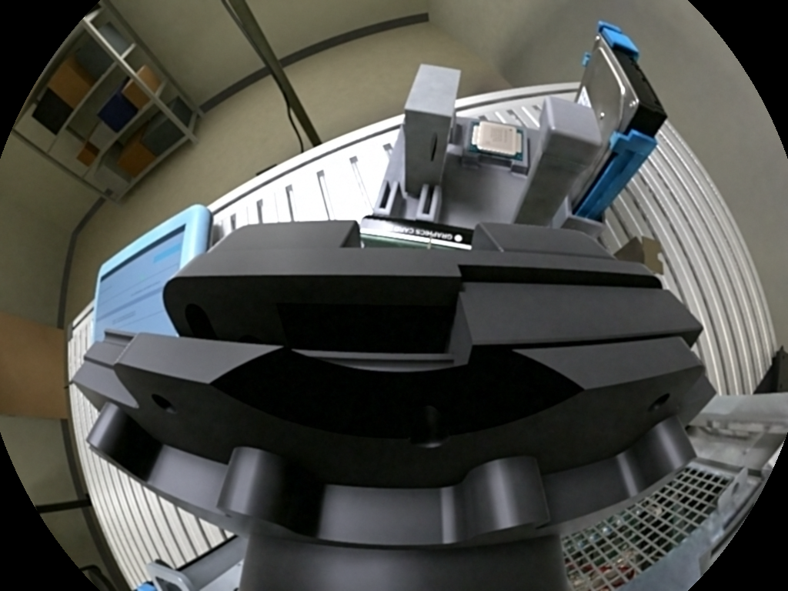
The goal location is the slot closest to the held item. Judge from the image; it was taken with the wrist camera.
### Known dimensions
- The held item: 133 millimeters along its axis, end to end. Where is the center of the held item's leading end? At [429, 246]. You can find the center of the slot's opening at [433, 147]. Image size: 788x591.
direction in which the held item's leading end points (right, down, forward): [0.23, -0.95, 0.22]
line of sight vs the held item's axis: 66°
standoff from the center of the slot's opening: 82 mm
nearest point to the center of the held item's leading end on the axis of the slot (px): [409, 247]
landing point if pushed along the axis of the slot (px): [450, 143]

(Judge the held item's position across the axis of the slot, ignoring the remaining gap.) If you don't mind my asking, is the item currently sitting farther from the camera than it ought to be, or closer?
closer

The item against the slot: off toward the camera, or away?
toward the camera

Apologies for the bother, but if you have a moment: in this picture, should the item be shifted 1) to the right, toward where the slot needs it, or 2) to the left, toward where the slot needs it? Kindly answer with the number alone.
2

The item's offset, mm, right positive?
11 mm
